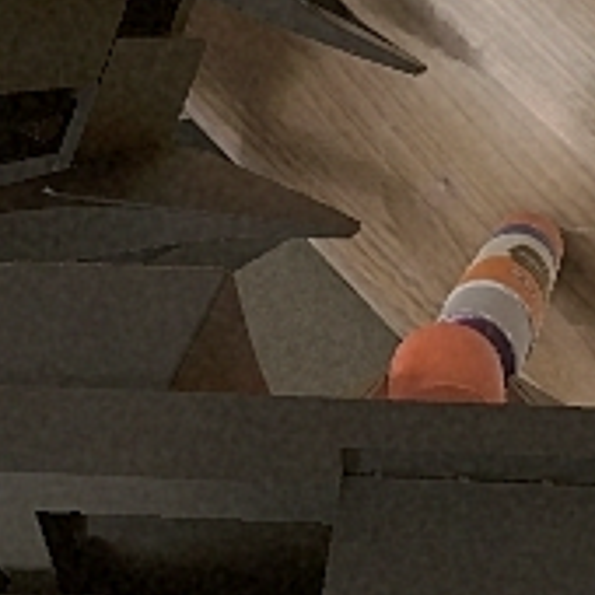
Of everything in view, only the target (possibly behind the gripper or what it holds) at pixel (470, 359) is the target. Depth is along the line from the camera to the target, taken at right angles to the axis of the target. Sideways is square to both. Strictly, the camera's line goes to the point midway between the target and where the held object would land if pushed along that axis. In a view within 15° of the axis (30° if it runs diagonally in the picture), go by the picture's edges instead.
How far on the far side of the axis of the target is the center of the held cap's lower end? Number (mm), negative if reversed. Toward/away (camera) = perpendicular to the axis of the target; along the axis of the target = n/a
2

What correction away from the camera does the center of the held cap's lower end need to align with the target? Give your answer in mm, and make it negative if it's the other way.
-2

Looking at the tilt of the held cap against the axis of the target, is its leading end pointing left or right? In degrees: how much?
left, 16°

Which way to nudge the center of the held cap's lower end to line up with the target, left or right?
right
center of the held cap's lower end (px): [446, 375]
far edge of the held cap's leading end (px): [422, 423]
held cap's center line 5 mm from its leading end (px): [446, 388]
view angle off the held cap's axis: 31°
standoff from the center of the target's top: 9 mm
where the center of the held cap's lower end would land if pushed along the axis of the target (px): [455, 358]
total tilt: 16°
